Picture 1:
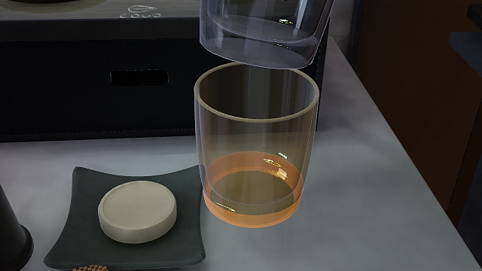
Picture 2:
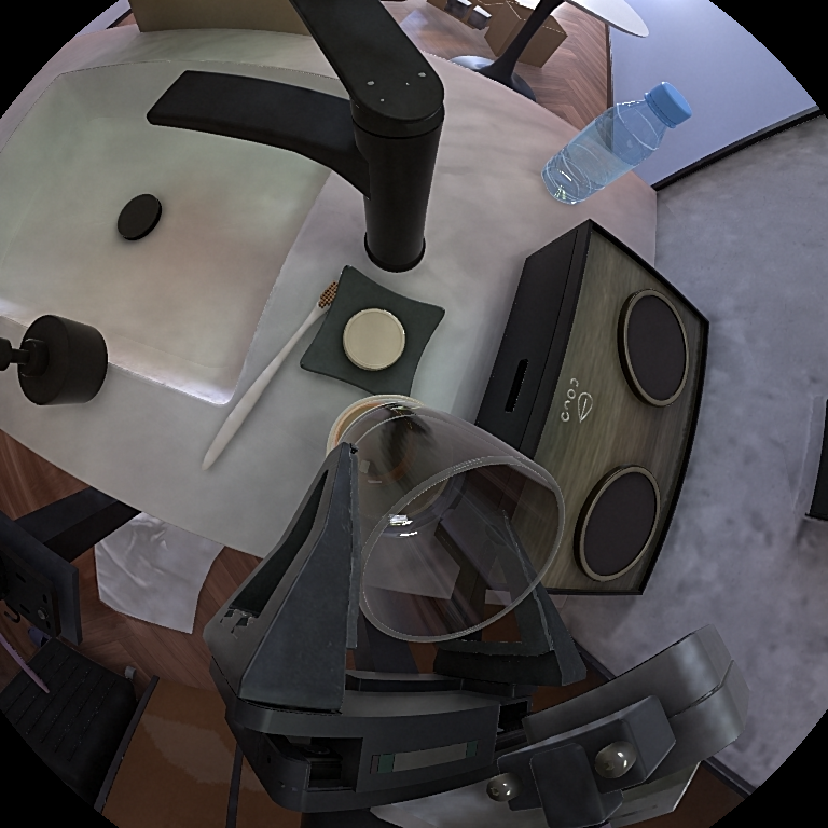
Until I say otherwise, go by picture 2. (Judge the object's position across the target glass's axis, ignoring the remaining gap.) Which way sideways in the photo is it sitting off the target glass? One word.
left
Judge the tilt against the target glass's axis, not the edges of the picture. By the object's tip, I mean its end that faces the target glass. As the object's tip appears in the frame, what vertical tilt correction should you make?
Tip tilted down
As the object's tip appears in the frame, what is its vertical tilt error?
Tip tilted up
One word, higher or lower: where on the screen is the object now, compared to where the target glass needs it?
higher
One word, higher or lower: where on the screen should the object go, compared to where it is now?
lower
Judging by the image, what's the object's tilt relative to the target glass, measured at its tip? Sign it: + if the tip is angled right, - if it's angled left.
-6.3°
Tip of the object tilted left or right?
Left
